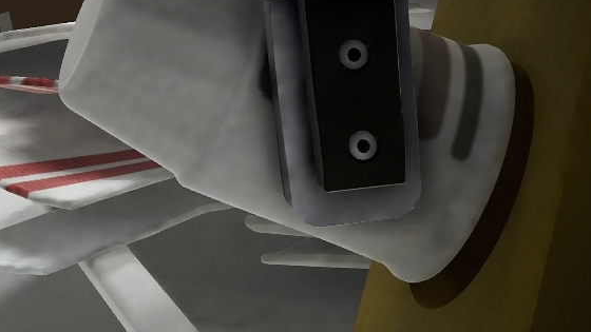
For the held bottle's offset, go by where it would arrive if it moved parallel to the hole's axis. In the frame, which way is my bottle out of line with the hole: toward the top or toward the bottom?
top

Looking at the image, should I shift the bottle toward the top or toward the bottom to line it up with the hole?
Shift it toward the bottom of the image.
